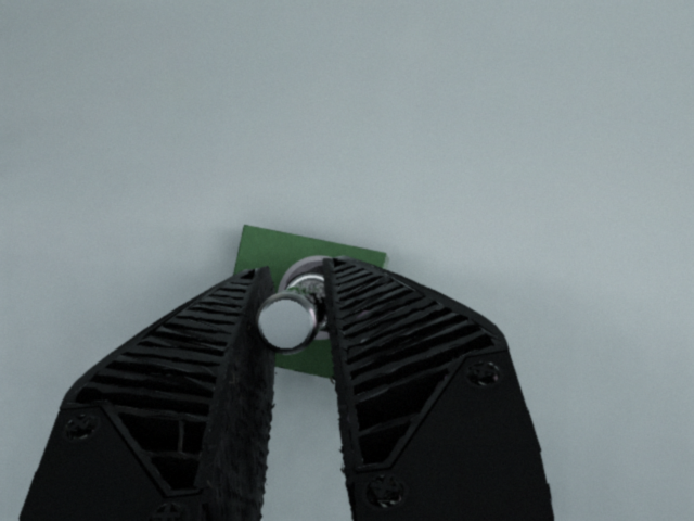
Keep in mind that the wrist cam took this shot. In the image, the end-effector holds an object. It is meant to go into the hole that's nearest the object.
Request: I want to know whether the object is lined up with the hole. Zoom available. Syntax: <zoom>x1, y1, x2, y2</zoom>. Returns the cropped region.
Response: <zoom>230, 230, 390, 390</zoom>
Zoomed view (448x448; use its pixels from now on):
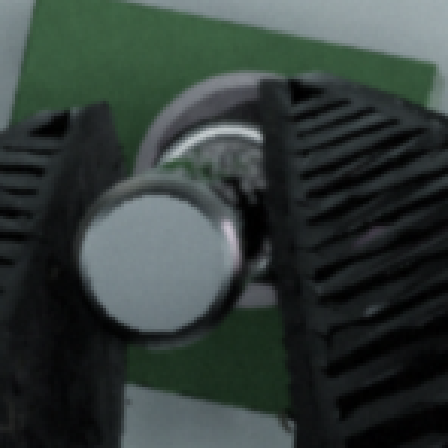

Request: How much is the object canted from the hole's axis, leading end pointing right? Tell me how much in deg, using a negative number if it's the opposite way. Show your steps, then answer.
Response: Leading end at [231, 199]
50 mm back along its center line: [169, 252]
If it were straight, that would be at [125, 195]
The difference has a component of 44.3 px right
At about 15.36 px/mm, that's 44.3 / 15.36 = 2.9 mm
Its tail end leans asin(2.9 / 50) = 3° that way, so its leading end points left
Final answer: -3

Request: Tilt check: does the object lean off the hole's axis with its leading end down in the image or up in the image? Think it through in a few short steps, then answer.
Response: Leading end at [231, 199]
50 mm back along its center line: [169, 252]
If it were straight, that would be at [125, 195]
The difference has a component of 57.0 px down in the image
At about 15.69 px/mm, that's 57.0 / 15.69 = 3.6 mm
Its tail end leans asin(3.6 / 50) = 4° that way, so its leading end points up in the image
Final answer: Up

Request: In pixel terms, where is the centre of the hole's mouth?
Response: [248, 189]

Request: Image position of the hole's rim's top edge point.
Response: [248, 86]

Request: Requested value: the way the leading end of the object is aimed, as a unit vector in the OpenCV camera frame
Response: [0.03, -0.01, 1.00]

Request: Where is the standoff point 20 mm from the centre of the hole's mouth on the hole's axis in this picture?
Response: [216, 186]

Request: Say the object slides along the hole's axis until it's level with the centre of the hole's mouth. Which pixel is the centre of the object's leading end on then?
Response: [235, 199]
